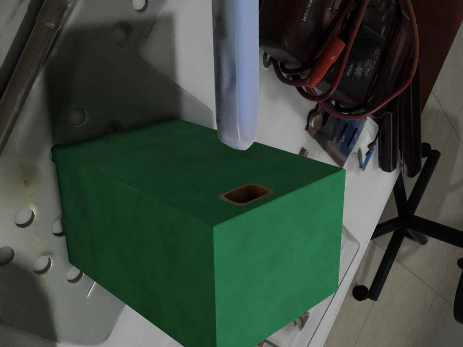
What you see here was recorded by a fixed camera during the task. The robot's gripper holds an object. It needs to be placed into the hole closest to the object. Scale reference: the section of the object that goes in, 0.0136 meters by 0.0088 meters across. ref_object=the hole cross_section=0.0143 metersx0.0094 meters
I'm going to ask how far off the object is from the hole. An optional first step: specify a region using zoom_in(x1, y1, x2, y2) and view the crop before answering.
zoom_in(110, 0, 380, 270)
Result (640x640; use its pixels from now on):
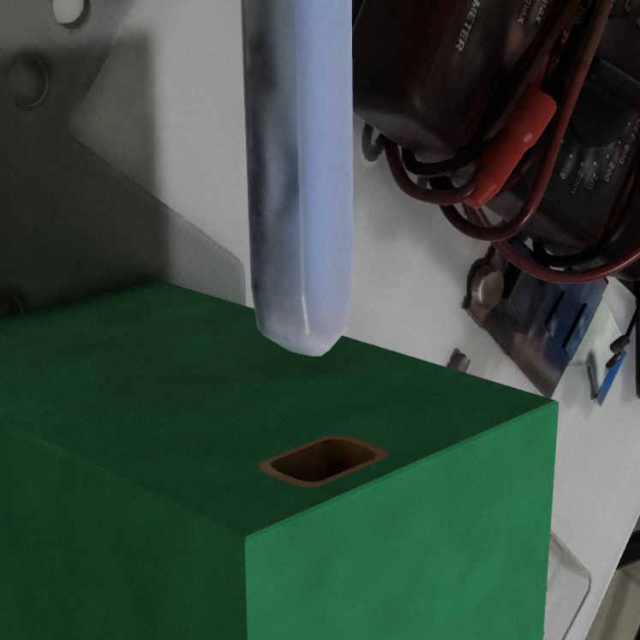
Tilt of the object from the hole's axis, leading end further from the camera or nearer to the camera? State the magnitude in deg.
0 degrees
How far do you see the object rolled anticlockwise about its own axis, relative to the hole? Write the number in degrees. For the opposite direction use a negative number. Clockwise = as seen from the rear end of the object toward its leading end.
9
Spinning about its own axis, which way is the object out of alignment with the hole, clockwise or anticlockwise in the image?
It's out anticlockwise.
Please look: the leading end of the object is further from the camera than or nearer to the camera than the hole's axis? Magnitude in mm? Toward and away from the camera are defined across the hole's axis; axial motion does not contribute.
0.6 mm nearer
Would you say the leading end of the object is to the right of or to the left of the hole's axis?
Left
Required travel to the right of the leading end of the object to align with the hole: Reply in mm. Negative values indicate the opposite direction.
2.2
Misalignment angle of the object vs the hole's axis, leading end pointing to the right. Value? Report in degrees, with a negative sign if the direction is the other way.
1
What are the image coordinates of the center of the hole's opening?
(323, 459)
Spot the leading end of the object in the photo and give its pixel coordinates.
(306, 352)
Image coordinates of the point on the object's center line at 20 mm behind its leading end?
(303, 204)
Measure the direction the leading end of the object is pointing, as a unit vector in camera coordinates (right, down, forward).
[0.03, 0.93, 0.36]
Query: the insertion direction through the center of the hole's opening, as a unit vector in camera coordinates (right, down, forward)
[0.01, 0.93, 0.37]
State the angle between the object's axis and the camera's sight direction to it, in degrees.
71
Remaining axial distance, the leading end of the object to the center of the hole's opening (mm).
15.9 mm
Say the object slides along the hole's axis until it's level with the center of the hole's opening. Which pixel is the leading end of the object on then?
(307, 461)
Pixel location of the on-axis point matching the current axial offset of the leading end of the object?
(323, 351)
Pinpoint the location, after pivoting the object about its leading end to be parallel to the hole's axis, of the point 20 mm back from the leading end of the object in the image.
(305, 204)
